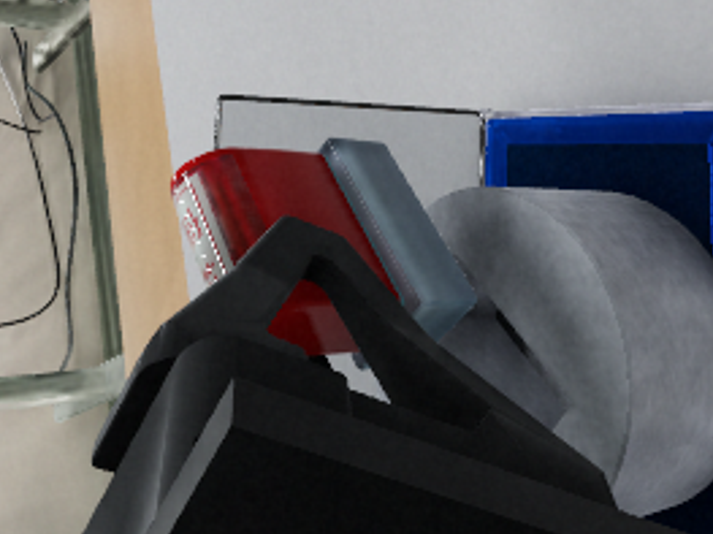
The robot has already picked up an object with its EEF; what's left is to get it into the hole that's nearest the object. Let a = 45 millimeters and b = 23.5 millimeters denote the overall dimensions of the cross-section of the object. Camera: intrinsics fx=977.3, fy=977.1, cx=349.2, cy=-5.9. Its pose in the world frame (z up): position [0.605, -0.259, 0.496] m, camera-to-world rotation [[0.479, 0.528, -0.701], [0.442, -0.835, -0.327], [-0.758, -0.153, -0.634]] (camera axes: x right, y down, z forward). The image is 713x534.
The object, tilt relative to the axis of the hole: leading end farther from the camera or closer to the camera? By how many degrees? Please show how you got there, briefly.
Leading end at [399, 248]
50 mm back along its center line: [220, 248]
If it were straight, that would be at [213, 251]
The difference has a component of 6.7 px closer to the camera
At about 2.87 px/mm, that's 6.7 / 2.87 = 2.3 mm
Its tail end leans asin(2.3 / 50) = 3° that way, so its leading end points farther from the camera
=> Farther, 3°

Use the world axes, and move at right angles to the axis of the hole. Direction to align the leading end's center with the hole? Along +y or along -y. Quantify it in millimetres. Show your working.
Move down in the image ≈ 25.8 mm, along [0.75, -0.66, 0.00]
Move farther from the camera ≈ 0.2 mm, along [-0.66, -0.75, 0.00]
y: 25.8 × -0.66 + 0.2 × -0.75 = -17.2 mm
=> -y, 17.2 mm

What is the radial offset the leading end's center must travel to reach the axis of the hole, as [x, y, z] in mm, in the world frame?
[19.2, -17.3, 0.0]

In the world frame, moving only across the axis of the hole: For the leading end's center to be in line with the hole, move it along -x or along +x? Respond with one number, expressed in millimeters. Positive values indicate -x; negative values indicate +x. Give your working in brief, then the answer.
Move down in the image ≈ 25.8 mm, along [0.75, -0.66, 0.00]
Move farther from the camera ≈ 0.2 mm, along [-0.66, -0.75, 0.00]
x: 25.8 × 0.75 + 0.2 × -0.66 = 19.2 mm
=> -19.2

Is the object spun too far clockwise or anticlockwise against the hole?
clockwise

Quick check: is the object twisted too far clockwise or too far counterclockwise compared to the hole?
clockwise

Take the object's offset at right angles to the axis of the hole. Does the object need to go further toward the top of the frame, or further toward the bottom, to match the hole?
Further toward the bottom

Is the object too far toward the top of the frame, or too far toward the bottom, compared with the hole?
Too far toward the top

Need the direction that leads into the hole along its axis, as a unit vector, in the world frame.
[0.00, 0.00, -1.00]

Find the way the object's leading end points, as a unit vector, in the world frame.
[-0.03, -0.04, -1.00]
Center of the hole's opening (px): [483, 359]
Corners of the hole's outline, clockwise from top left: [454, 251], [572, 403], [516, 479], [409, 322]
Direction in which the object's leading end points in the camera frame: [0.73, 0.17, 0.66]
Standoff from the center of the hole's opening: 24.8 mm
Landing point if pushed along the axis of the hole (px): [473, 247]
